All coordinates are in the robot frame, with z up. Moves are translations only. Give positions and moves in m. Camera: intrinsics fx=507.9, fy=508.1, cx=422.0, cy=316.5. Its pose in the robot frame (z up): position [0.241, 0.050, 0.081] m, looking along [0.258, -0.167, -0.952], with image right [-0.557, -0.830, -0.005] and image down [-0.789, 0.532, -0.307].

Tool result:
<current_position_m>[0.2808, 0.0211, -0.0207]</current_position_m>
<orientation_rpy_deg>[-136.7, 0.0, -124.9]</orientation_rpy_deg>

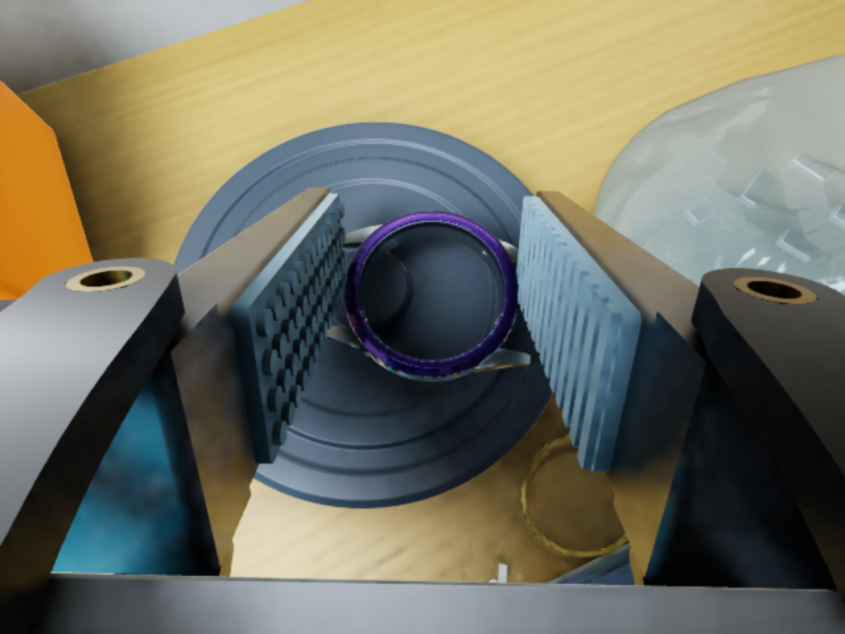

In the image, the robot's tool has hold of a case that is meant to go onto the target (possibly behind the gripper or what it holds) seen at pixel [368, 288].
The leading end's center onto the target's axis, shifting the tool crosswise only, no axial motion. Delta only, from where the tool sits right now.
[0.0175, 0.0087, 0.0000]
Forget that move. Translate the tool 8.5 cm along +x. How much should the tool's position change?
[0.0850, 0.0000, 0.0000]
